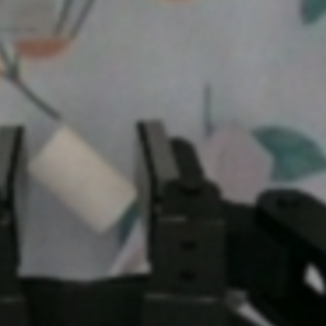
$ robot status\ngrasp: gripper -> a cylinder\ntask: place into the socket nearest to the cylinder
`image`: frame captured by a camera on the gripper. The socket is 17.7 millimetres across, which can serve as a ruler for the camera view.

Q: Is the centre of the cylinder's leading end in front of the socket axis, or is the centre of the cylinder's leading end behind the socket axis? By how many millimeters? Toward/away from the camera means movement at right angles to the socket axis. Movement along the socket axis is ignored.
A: Unclear from this view: probably between 2.0 mm behind and 21.0 mm behind. I'd look again from closer, or from another side.

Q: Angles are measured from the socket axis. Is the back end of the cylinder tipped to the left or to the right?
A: left

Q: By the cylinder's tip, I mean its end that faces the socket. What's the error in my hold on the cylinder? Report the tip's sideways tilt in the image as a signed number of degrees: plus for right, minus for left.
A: 3°

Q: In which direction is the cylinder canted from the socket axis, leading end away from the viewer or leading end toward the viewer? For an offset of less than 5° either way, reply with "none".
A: none

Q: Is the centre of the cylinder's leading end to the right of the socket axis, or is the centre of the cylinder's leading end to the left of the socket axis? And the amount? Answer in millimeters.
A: right, 4.0 mm

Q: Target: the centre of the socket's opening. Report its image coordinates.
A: [141, 255]

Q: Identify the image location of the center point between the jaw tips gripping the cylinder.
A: [81, 166]

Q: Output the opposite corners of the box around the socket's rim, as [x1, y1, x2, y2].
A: [117, 231, 165, 279]

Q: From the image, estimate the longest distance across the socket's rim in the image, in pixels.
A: 67 px

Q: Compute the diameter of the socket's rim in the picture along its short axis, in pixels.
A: 14 px

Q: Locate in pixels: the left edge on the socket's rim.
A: [117, 278]

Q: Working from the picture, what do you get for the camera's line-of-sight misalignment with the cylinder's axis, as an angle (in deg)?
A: 81°

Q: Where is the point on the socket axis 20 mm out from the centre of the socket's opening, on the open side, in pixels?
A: [88, 202]

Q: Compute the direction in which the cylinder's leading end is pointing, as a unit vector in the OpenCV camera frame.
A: [0.75, 0.66, 0.10]

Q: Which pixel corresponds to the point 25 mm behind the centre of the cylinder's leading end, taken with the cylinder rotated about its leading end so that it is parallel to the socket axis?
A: [54, 146]

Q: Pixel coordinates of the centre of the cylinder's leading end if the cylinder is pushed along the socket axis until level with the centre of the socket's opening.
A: [148, 242]
